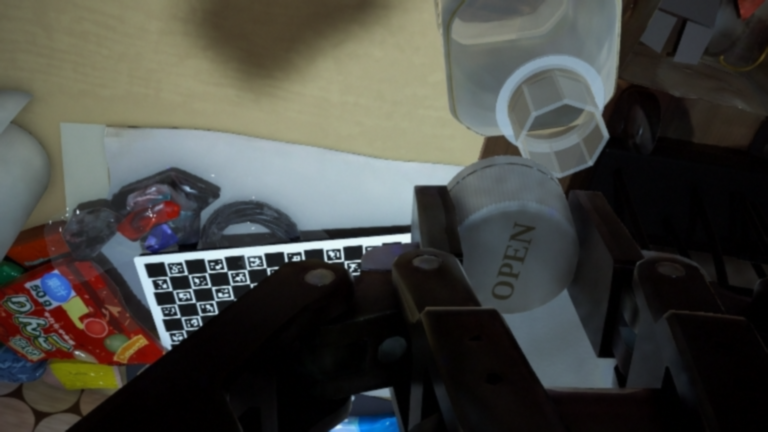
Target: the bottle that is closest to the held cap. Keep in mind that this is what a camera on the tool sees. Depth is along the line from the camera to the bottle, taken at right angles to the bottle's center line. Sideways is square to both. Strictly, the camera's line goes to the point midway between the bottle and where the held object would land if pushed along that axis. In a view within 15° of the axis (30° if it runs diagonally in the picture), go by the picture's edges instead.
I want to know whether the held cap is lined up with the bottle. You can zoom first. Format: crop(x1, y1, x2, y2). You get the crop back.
crop(310, 0, 700, 390)
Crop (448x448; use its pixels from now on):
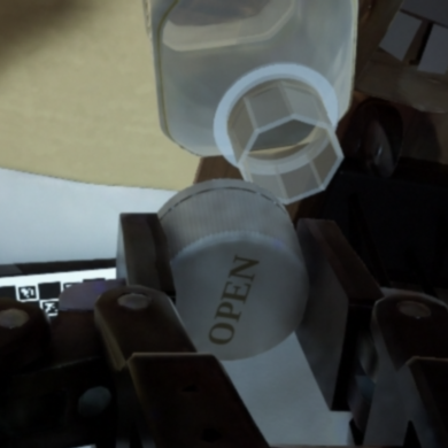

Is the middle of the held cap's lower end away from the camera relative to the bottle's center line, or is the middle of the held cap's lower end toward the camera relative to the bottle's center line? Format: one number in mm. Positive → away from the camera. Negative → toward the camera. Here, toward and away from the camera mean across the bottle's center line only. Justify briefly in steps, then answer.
Leading end at [219, 244], bottle at [290, 160]
Gap along the axis ≈ 35.0 mm
Pushed straight on, it lands at [200, 158]
Its miss has a component of 28.5 px toward the camera
Scale that way ≈ 3.45 px/mm
Offset = 28.5 / 3.45 = 8.3 mm
Answer: -8.3

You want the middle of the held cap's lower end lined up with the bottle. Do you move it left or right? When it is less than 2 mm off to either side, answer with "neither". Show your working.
Leading end at [219, 244], bottle at [290, 160]
Gap along the axis ≈ 35.0 mm
Pushed straight on, it lands at [200, 158]
Its miss has a component of 86.2 px left
Scale that way ≈ 4.19 px/mm
Offset = 86.2 / 4.19 = 20.6 mm
Answer: right

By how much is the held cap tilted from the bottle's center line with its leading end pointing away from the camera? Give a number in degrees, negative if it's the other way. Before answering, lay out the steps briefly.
If it were straight, the held cap would be seen about 38° from end-on
It's seen about 31° from end-on
Its back end leans 38 - 31 = 7° toward the camera, so its leading end points away from the camera
Answer: 7

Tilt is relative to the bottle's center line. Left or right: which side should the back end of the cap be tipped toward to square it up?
Left

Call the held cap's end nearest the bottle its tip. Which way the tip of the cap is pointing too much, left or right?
It points too much to the left.

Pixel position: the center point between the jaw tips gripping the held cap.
[221, 261]

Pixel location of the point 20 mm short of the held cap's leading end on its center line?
[232, 297]

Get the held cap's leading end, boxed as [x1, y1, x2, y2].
[145, 178, 293, 305]

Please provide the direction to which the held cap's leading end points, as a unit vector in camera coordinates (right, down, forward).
[0.01, -0.50, 0.86]

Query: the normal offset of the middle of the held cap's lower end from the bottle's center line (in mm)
22.2 mm
